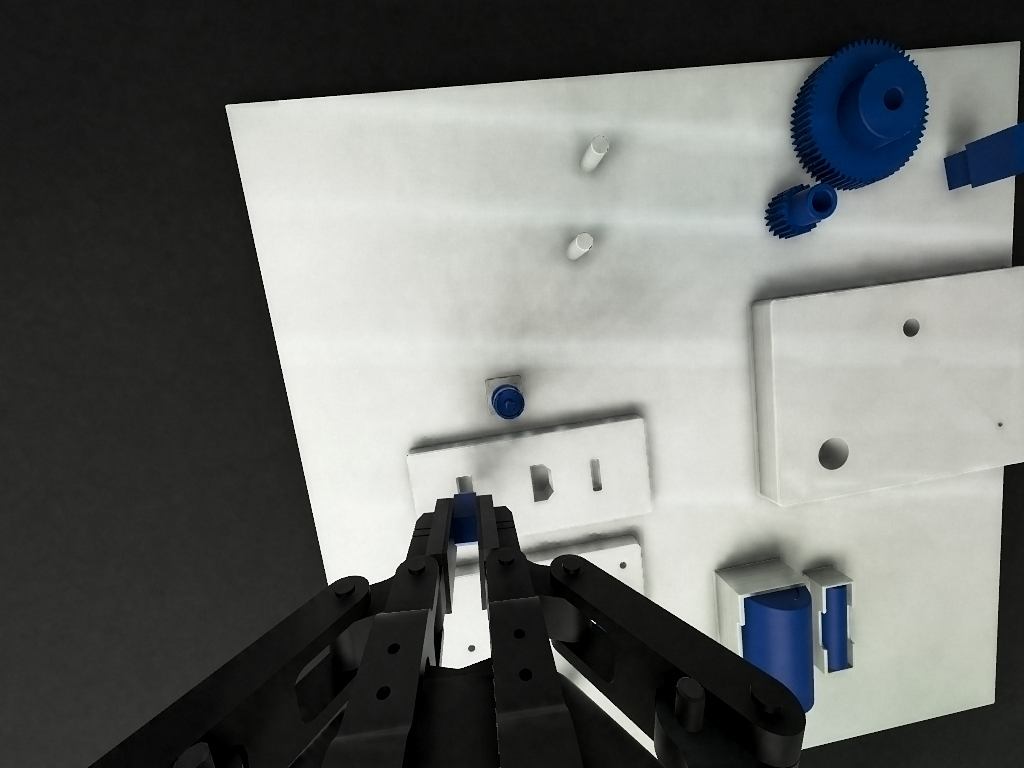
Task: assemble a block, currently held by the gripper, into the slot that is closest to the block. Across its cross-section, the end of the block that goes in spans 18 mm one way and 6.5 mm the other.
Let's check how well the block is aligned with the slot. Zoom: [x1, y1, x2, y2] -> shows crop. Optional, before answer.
[420, 470, 550, 600]
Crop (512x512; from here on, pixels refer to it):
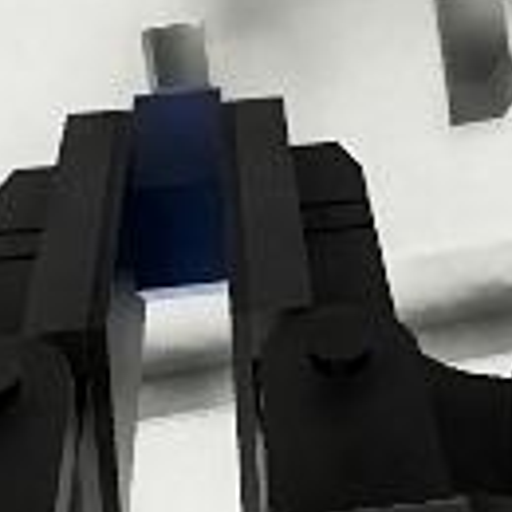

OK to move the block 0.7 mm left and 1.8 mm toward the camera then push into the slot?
Not yet. Swing the block's back end 12 degrees away from the camera, pivoting on its leading end. Twist it 4 degrees counterclockwise, as seen from its back end. Then make that move, and guide it straight in.

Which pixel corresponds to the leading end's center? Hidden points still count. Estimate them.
(186, 167)

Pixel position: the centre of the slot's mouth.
(183, 101)

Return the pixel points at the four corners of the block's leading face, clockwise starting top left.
(152, 89), (209, 84), (220, 246), (162, 252)

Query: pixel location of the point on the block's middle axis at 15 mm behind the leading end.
(182, 203)

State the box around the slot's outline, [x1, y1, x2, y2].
[139, 20, 225, 181]

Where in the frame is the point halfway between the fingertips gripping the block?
(181, 226)

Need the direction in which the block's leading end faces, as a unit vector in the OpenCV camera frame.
[-0.09, 0.09, 0.99]

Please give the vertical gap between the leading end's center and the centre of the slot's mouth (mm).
13.9

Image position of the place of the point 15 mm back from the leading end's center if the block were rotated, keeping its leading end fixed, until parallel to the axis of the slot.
(183, 233)

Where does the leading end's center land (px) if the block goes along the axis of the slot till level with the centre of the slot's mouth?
(188, 115)

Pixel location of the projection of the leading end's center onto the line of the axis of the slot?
(180, 152)
